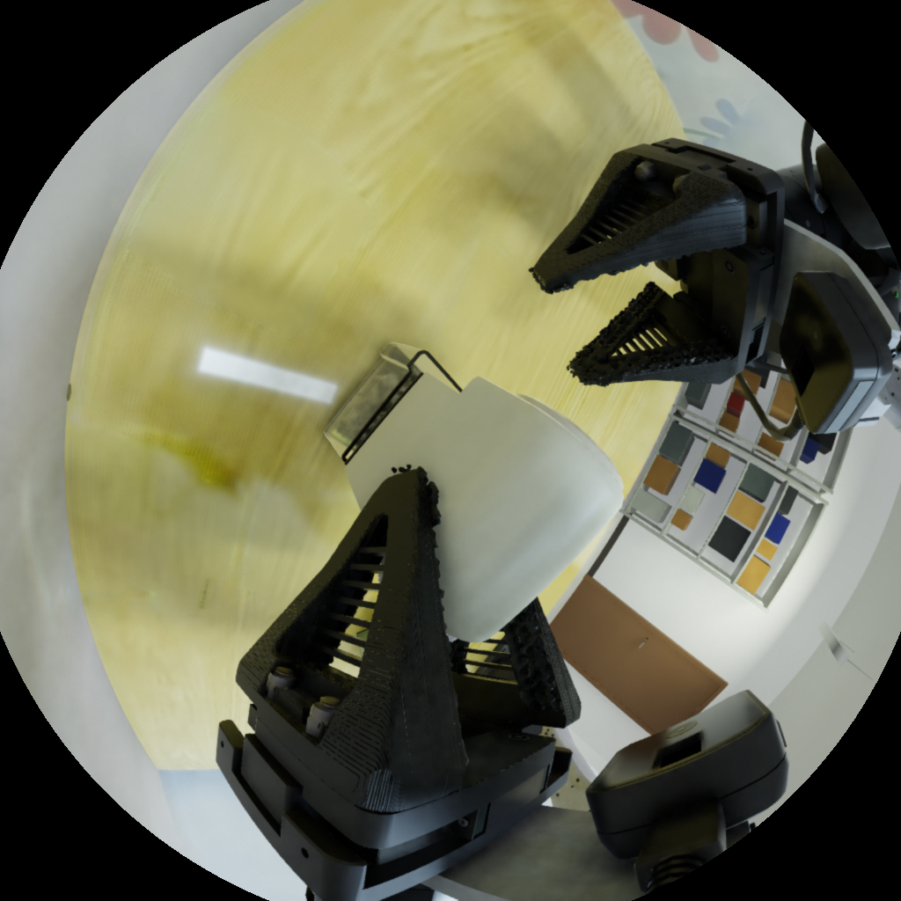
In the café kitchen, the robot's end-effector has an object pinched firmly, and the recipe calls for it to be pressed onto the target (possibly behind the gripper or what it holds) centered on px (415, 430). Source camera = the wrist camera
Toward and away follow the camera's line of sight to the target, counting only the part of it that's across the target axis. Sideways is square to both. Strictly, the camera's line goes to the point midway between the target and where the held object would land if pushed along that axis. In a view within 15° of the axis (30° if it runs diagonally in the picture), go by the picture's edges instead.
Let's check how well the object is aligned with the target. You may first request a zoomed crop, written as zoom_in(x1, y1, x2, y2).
zoom_in(260, 230, 710, 680)
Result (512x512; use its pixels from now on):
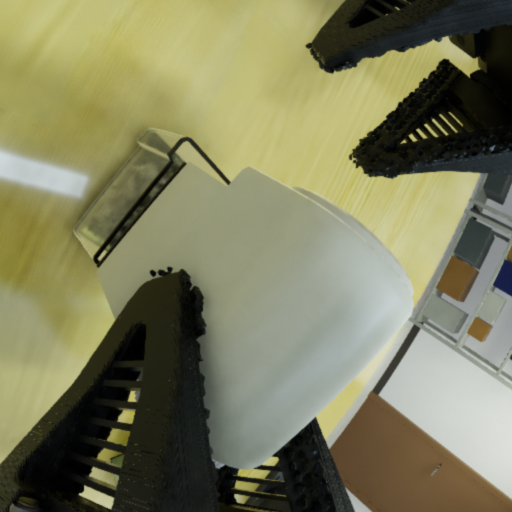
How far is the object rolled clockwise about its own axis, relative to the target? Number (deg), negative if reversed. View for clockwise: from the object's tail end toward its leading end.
-1
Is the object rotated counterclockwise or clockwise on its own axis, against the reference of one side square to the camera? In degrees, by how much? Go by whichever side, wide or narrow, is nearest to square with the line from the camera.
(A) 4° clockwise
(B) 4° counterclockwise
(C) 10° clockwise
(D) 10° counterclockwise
D
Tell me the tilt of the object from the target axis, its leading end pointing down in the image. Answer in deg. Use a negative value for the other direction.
-5
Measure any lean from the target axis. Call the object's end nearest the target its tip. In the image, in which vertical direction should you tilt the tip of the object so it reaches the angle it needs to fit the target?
Down
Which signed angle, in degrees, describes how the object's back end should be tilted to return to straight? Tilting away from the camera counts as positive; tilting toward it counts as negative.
+6°
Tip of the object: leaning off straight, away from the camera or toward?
Away
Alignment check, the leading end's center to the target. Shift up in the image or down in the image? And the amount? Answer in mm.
Up, 4.1 mm
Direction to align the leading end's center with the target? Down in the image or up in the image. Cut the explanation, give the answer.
Up
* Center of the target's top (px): (176, 228)
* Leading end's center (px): (185, 249)
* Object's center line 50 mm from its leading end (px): (256, 331)
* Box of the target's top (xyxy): [85, 132, 251, 307]
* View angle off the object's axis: 36°
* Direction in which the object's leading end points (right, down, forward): [-0.45, -0.45, 0.77]
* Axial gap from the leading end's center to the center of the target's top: 8.8 mm
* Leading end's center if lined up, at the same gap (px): (188, 237)
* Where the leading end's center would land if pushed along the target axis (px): (173, 239)
